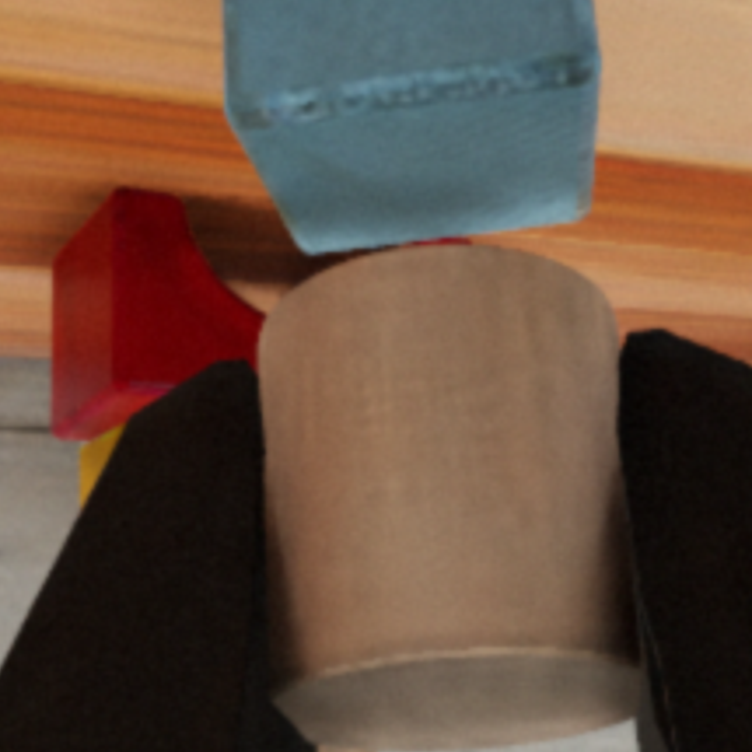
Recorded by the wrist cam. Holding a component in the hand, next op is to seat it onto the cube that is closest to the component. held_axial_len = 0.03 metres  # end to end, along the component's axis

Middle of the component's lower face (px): (436, 337)
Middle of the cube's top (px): (429, 180)
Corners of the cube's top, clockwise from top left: (216, 123), (603, 71), (595, 225), (300, 260)
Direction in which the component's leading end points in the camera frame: [-0.05, -0.87, 0.49]
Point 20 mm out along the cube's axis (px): (450, 406)
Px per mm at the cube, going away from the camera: 4.8
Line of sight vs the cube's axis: 66 degrees
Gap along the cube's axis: 0.0142 m
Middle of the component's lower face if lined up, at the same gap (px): (444, 338)
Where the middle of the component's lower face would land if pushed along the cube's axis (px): (422, 178)

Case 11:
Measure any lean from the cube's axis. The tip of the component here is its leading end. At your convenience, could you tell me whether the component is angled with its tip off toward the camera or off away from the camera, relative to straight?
Away

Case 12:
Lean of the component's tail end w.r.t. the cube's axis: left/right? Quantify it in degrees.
Left, 1 degree

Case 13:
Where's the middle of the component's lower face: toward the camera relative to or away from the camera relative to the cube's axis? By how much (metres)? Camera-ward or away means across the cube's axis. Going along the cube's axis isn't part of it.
Toward, 0.0004 m
